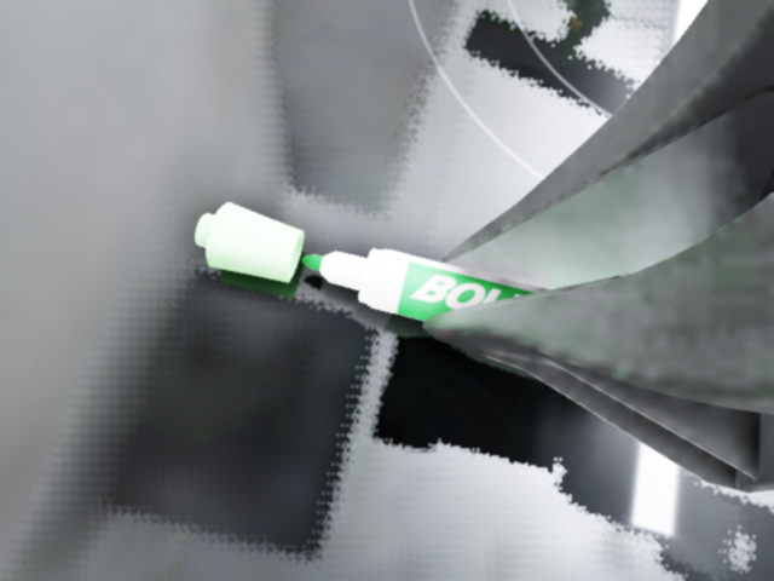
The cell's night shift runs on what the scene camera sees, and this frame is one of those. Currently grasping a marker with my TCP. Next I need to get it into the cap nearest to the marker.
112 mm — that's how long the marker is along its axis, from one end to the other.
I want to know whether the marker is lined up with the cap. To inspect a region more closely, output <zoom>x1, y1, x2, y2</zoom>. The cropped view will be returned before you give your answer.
<zoom>270, 200, 430, 360</zoom>
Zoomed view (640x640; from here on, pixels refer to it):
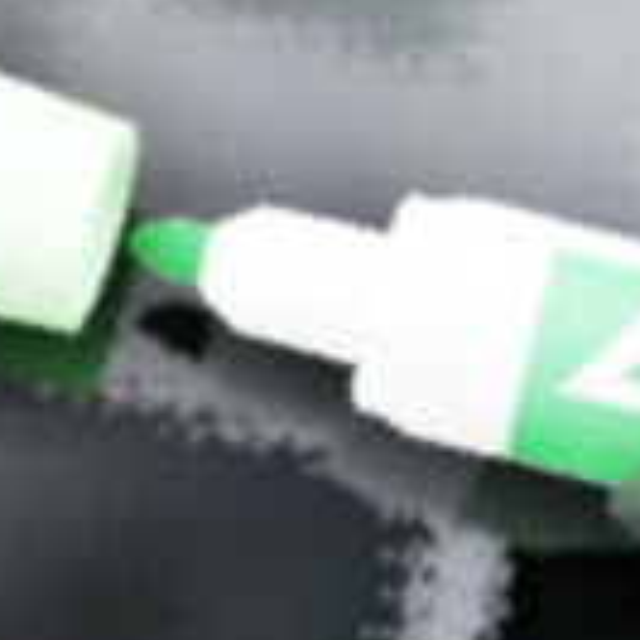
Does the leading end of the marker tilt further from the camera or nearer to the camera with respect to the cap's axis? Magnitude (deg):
Further, 7°
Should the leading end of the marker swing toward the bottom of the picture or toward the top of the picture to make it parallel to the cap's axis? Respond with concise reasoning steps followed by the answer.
Leading end at [131, 238]
30 mm back along its center line: [530, 339]
If it were straight, that would be at [524, 355]
The difference has a component of 16.7 px toward the top of the picture
At about 13.81 px/mm, that's 16.7 / 13.81 = 1.2 mm
Its tail end leans asin(1.2 / 30) = 2° that way, so its leading end points toward the bottom of the picture
Final answer: Up
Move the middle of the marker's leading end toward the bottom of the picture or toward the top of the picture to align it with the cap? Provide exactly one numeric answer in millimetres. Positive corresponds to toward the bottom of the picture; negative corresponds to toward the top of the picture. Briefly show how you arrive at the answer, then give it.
Leading end at [131, 238], cap at [104, 229]
Gap along the axis ≈ 2.1 mm
Pushed straight in, it lands at [103, 229]
Its miss has a component of 0.7 px toward the bottom of the picture
Scale that way ≈ 13.78 px/mm
Offset = 0.7 / 13.78 = 0.1 mm
Final answer: -0.1
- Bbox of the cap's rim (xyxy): [73, 135, 133, 322]
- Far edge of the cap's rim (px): [116, 233]
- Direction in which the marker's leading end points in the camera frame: [-0.97, -0.25, 0.07]
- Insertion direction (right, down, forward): [-0.96, -0.28, -0.06]
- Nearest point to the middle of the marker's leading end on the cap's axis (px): [132, 237]
